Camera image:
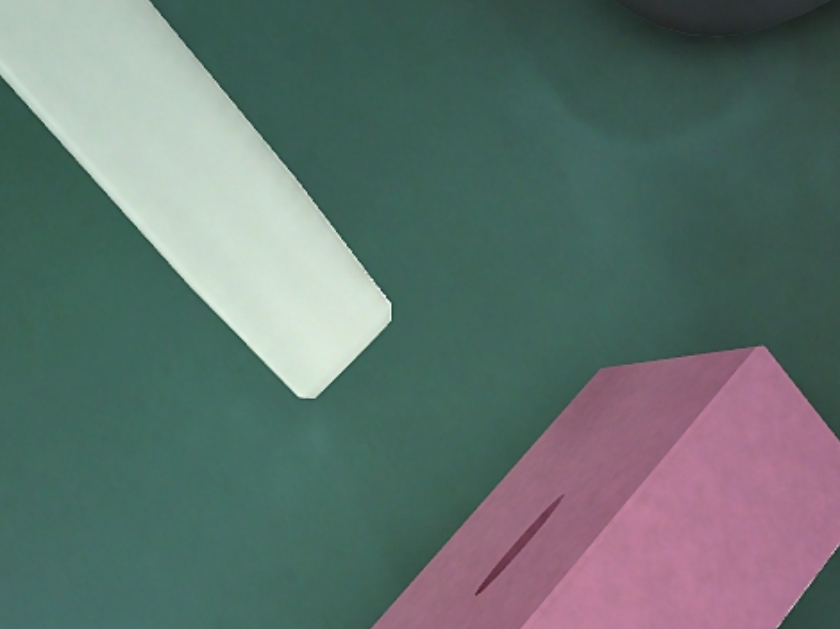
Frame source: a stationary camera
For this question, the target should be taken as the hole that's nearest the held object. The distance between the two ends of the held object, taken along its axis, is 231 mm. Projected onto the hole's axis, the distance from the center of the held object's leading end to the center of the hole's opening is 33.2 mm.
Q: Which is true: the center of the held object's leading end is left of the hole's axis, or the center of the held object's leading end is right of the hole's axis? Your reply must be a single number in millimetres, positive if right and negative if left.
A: 0.8
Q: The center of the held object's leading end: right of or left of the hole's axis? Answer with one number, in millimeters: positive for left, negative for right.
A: -0.8
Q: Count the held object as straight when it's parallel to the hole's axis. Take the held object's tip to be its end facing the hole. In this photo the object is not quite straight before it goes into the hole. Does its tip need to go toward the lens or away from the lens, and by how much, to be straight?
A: Toward the lens, 8°
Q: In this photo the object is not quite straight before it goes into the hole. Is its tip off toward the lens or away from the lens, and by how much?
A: Away from the lens, 8°
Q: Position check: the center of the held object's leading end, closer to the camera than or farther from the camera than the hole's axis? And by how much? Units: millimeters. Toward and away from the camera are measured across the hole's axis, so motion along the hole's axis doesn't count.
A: closer, 1.4 mm
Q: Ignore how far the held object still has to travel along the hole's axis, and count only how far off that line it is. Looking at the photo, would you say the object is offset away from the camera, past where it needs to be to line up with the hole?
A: No
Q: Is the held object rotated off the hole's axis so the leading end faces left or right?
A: left
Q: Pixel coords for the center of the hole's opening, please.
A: (520, 544)
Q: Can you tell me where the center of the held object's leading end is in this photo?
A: (353, 358)
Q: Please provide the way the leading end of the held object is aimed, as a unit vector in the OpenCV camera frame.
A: [0.57, 0.68, 0.46]
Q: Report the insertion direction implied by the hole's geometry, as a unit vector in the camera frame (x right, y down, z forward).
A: [0.64, 0.69, 0.33]
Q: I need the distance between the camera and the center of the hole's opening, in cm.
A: 16.2 cm
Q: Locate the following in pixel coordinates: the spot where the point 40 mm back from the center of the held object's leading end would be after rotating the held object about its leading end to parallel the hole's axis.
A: (108, 98)
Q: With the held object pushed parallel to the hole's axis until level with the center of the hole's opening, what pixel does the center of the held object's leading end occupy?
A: (527, 543)
